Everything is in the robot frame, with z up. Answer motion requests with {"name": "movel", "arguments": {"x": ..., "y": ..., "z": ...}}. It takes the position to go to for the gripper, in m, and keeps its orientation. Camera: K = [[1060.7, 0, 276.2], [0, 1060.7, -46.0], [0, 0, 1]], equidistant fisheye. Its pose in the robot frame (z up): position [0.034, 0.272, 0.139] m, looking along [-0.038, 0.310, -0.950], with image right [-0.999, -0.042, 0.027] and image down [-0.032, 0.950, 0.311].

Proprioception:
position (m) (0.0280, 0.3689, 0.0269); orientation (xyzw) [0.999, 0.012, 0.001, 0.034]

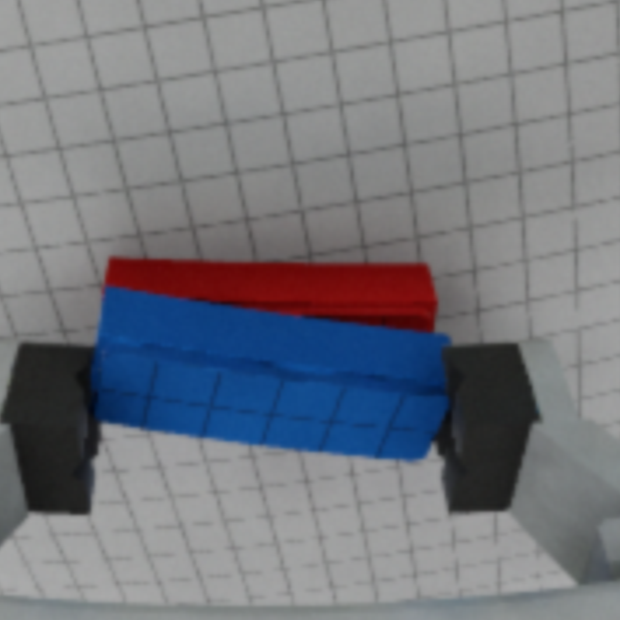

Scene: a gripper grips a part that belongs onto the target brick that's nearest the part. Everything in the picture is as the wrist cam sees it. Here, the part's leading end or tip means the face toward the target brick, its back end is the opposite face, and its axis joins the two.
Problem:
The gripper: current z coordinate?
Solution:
0.0269 m
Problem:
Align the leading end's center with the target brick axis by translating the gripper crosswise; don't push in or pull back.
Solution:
{"name": "movel", "arguments": {"x": 0.0279, "y": 0.3717, "z": 0.0269}}
